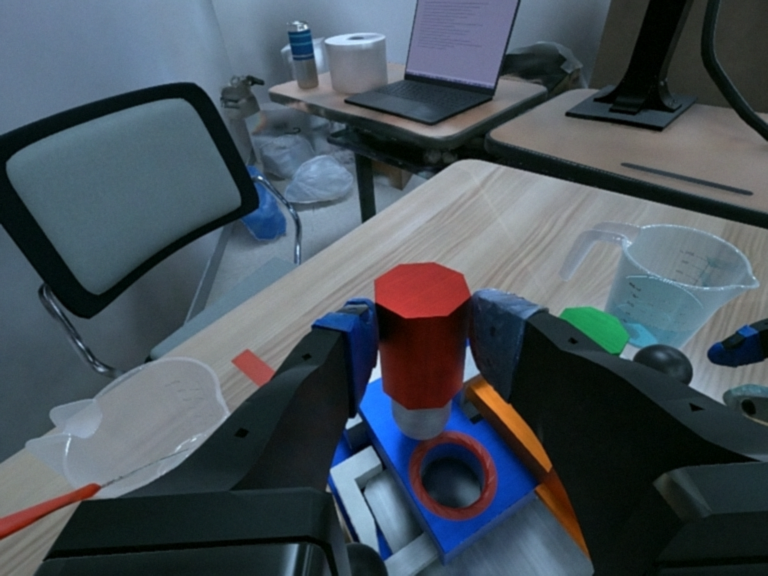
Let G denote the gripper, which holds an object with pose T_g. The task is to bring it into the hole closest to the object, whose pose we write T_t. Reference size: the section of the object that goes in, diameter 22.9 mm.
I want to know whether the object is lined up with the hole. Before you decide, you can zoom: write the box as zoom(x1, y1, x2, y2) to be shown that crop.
zoom(260, 230, 600, 570)
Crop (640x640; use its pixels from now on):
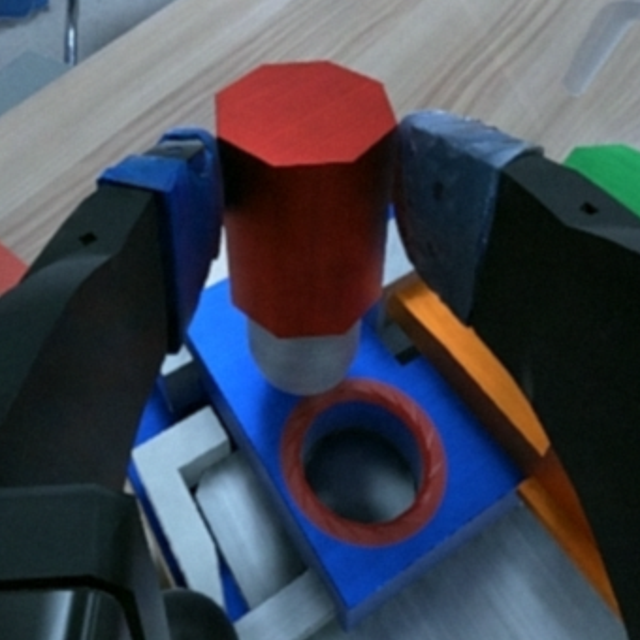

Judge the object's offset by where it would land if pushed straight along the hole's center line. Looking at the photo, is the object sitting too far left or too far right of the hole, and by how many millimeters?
Too far left, 13.2 mm

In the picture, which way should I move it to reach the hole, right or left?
right

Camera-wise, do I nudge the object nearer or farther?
nearer

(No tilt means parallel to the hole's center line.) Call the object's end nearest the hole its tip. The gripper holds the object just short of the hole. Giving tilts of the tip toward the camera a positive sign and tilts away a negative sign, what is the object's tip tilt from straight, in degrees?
+6°

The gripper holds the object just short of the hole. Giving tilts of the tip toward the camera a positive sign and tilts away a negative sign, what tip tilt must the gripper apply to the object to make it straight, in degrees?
-6°

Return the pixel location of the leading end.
(302, 352)

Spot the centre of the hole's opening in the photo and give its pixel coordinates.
(362, 454)

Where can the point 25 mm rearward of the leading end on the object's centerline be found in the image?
(302, 271)

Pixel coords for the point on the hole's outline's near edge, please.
(360, 525)

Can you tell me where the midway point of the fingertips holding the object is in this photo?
(298, 126)

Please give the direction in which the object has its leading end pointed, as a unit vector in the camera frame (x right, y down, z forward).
[0.06, 0.81, 0.58]

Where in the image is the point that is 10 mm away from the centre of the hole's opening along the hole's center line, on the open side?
(364, 432)

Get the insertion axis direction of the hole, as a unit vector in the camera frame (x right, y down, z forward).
[0.07, 0.75, 0.66]

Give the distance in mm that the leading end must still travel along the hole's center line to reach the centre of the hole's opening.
9.8 mm

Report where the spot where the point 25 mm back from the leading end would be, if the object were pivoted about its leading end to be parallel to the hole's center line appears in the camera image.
(302, 283)

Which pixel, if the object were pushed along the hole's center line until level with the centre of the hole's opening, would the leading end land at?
(302, 375)
